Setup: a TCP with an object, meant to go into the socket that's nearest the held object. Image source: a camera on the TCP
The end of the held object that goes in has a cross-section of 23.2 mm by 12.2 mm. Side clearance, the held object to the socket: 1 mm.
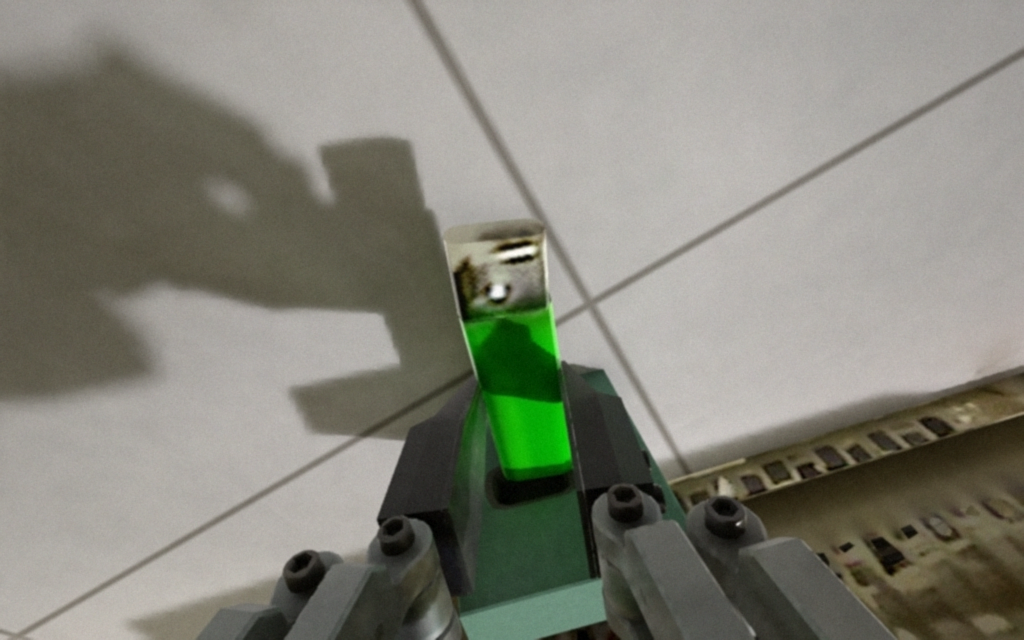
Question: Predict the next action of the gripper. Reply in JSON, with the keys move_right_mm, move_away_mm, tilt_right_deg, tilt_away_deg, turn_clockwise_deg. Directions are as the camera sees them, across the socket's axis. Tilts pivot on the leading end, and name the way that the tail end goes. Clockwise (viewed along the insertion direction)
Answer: {"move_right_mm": -3.2, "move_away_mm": -3.2, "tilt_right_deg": 1, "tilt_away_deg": 0, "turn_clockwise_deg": -7}
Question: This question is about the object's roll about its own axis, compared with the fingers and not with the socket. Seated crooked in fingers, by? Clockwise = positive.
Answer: -3°
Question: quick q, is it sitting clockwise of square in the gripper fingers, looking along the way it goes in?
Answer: no
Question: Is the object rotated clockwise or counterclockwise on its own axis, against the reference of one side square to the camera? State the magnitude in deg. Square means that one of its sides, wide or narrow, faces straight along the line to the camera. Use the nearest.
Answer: Clockwise, 3°
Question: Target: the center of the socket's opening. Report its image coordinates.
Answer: [530, 479]
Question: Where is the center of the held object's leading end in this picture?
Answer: [537, 462]
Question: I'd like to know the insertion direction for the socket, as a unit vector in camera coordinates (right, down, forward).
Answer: [0.14, 0.82, 0.55]
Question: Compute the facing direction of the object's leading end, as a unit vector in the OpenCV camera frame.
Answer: [0.16, 0.82, 0.54]
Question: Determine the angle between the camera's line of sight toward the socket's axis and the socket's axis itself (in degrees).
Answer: 38°
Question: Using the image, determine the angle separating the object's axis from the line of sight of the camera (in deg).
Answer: 40°
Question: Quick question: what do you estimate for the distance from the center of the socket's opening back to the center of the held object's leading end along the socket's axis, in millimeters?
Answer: 3.8 mm
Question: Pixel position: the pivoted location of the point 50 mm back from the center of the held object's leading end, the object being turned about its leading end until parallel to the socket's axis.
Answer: [516, 337]
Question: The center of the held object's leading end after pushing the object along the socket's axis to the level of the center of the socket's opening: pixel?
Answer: [539, 469]
